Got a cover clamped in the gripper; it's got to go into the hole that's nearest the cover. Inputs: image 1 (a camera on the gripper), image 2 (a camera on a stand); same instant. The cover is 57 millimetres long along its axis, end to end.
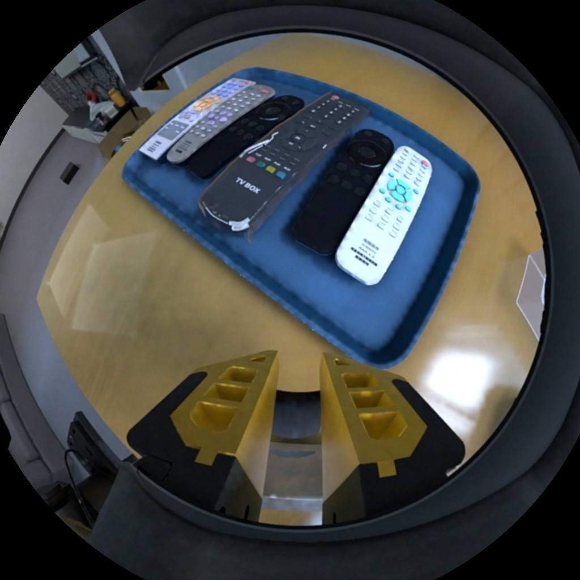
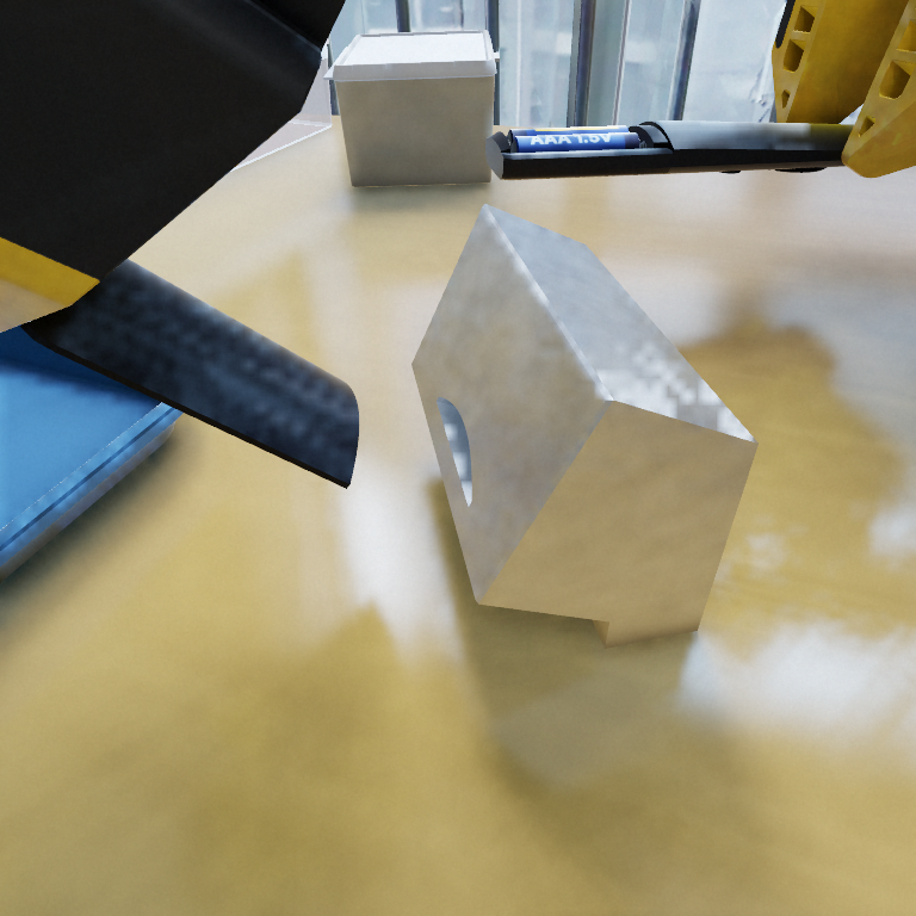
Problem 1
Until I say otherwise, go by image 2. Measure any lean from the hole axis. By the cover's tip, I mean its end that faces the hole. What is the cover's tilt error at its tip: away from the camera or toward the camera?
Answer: The tip is off by 8.2° away from the camera.
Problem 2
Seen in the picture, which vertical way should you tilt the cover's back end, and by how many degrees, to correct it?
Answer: Down, 13.7°
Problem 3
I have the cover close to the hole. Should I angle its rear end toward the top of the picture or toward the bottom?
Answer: Bottom
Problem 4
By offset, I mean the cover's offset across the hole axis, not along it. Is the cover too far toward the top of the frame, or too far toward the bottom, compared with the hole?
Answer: Too far toward the bottom
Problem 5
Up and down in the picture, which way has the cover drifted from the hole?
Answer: Down
